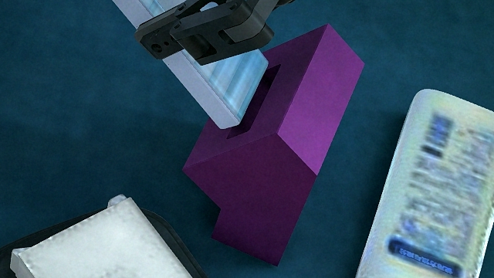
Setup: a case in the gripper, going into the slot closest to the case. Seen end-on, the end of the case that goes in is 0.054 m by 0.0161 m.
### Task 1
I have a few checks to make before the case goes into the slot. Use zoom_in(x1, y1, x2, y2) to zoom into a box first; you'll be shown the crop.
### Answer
zoom_in(190, 30, 320, 160)
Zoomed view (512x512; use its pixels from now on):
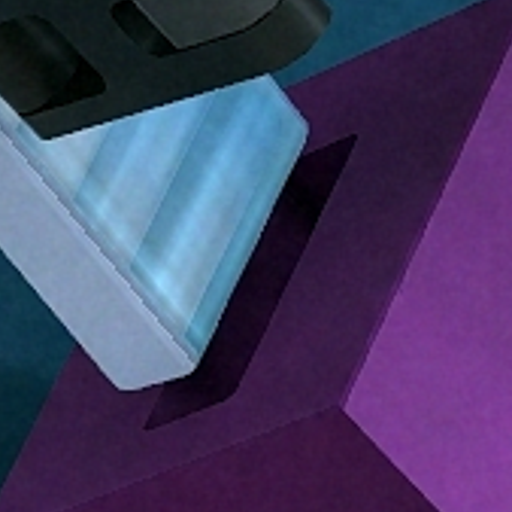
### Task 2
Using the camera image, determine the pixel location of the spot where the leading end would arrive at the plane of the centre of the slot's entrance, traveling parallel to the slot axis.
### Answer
(241, 285)
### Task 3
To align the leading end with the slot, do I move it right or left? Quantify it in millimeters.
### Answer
Right, 1.7 mm
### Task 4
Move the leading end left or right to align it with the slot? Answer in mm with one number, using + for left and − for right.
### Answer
-1.7
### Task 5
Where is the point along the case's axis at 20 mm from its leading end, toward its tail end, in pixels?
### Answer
(145, 167)
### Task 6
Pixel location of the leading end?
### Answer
(220, 262)
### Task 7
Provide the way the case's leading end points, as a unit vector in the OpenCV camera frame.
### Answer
[0.56, 0.69, 0.47]
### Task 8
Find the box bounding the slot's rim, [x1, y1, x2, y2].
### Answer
[140, 130, 361, 434]
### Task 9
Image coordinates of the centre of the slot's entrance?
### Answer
(252, 280)
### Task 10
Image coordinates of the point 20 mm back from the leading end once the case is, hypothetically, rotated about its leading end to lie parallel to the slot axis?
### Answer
(134, 171)
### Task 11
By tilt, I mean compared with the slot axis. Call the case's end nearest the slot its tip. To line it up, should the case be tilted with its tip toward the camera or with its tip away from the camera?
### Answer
Tilt it 5° with its tip toward the camera.
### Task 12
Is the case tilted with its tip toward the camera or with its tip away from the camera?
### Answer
It's tilted 5° with its tip away from the camera.
